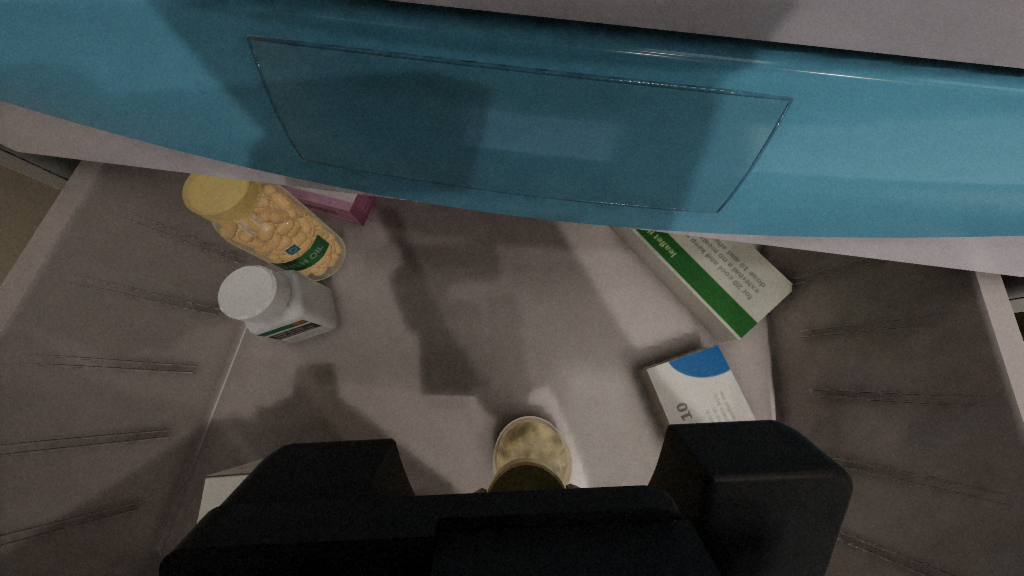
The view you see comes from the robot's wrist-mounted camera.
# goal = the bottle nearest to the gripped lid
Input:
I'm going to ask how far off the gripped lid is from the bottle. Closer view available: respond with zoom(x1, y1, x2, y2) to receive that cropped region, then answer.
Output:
zoom(450, 396, 630, 576)
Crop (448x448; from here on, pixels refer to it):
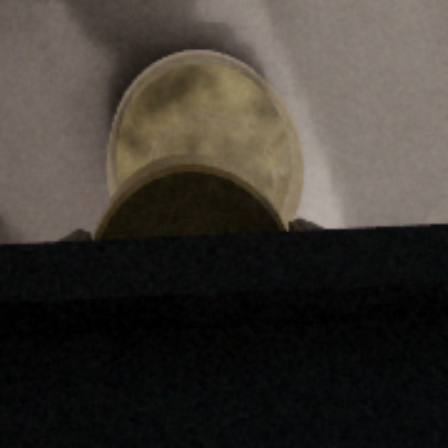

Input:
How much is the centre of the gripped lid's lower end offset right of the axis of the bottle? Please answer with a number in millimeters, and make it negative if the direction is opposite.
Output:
-7.8

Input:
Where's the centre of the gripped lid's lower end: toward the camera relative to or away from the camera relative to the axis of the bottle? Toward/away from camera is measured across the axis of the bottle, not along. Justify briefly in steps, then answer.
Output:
Leading end at x=190, y=265, bottle at x=214, y=192
Gap along the axis ≈ 21.3 mm
Pushed straight on, it lands at x=185, y=228
Its miss has a component of 26.9 px away from the camera
Scale that way ≈ 5.38 px/mm
Offset = 26.9 / 5.38 = 5.0 mm
=> Away

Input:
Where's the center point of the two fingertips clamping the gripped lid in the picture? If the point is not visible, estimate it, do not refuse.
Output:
x=184, y=247

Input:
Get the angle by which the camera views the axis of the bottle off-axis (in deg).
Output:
14 deg

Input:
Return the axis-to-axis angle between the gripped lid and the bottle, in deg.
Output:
1 deg

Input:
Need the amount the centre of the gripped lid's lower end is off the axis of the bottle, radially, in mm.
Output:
9.3 mm
